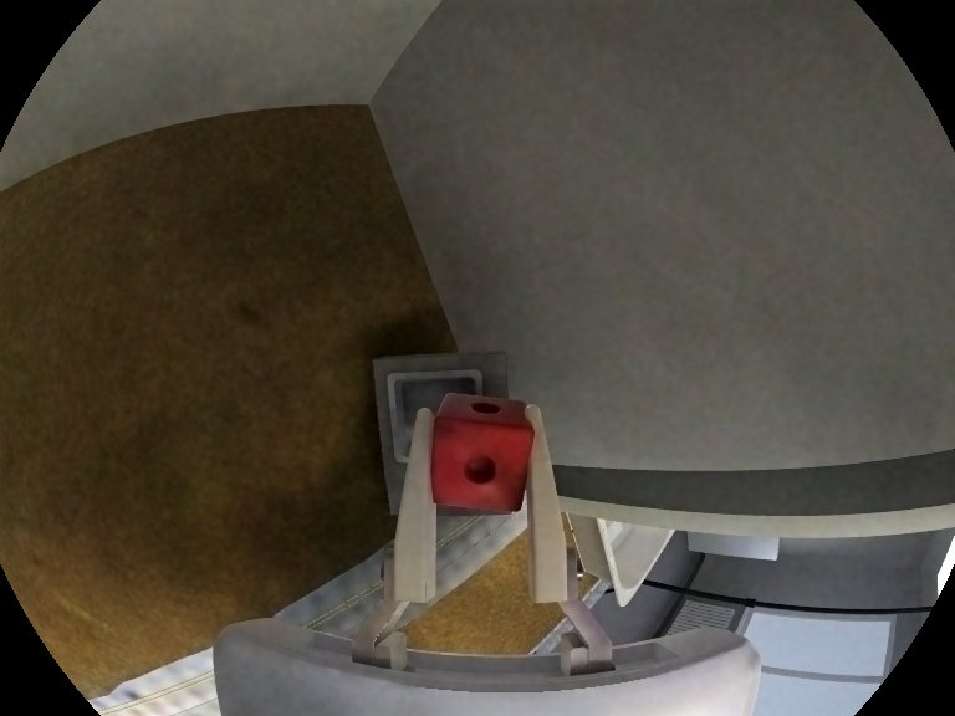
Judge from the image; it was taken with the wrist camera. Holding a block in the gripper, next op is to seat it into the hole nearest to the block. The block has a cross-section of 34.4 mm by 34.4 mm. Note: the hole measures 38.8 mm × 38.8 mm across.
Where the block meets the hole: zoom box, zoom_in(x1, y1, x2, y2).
zoom_in(350, 320, 620, 590)
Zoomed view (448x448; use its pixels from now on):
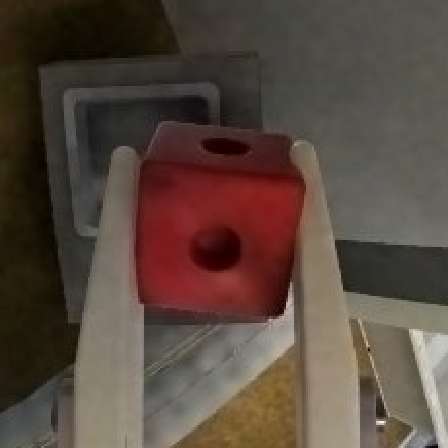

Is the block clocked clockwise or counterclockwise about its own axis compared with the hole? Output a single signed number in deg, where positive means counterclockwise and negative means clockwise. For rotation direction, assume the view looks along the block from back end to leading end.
-9

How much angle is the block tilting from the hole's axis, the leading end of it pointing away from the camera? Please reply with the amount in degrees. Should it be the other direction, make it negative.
-5

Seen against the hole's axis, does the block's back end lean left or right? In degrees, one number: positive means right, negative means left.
+2

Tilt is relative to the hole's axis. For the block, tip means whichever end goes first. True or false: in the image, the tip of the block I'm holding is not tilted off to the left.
False

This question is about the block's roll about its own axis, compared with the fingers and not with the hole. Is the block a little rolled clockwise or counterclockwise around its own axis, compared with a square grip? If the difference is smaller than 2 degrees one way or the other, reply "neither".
Clockwise
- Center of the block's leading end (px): [219, 188]
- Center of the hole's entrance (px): [143, 163]
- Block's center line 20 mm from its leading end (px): [217, 220]
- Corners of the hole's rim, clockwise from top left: [73, 99], [207, 94], [214, 225], [85, 227]
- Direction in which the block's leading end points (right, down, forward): [0.04, -0.17, 0.98]
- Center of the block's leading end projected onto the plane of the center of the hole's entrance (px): [221, 173]
